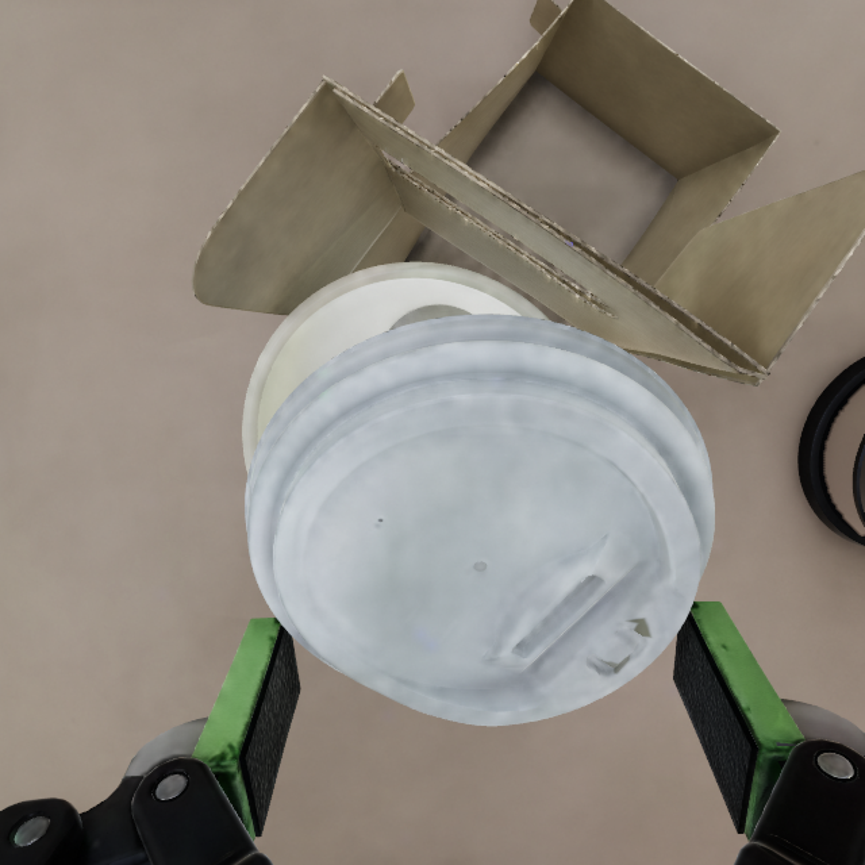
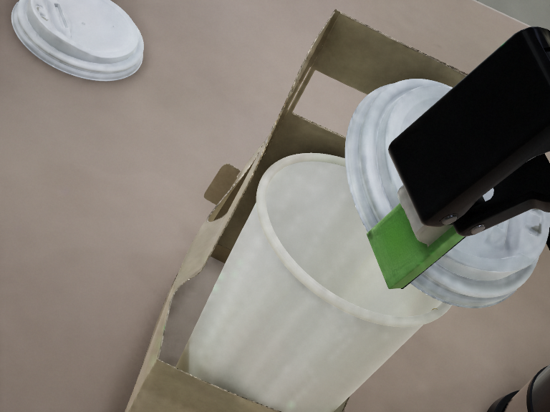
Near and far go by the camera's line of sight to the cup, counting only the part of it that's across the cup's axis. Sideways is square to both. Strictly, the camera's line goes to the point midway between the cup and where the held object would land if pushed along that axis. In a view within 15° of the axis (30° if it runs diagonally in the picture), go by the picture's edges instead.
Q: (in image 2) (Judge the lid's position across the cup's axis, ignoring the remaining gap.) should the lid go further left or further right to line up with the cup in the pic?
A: further left

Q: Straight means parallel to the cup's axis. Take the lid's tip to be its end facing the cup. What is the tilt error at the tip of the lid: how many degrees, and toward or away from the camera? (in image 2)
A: 10° away from the camera

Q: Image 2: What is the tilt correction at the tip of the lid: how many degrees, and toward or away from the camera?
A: 10° toward the camera

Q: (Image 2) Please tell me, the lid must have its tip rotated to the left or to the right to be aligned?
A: To the right.
